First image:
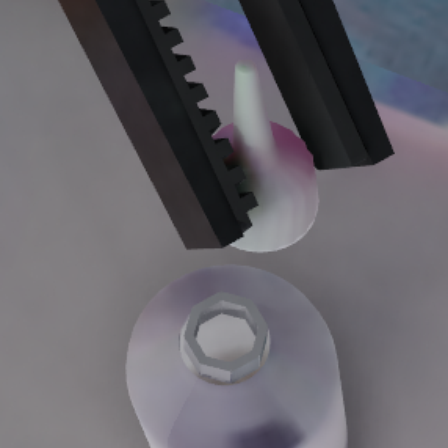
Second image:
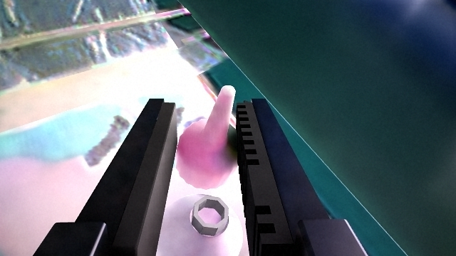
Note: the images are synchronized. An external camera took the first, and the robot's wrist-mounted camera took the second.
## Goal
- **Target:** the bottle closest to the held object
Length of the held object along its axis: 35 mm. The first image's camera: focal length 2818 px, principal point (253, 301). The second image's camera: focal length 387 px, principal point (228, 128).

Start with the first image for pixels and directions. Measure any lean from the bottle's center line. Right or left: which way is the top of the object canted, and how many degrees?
Left, 4.3 degrees
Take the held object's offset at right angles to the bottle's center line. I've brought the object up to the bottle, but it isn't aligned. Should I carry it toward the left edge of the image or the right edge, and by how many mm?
The left edge, 4 mm
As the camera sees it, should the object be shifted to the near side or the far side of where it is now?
the near side
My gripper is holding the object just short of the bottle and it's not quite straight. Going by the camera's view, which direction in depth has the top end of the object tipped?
Away from the camera
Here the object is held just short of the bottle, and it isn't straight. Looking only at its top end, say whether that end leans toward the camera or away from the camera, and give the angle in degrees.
Away from the camera, 10.7°
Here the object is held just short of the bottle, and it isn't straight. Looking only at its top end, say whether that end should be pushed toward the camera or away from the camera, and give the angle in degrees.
Toward the camera, 10.7°
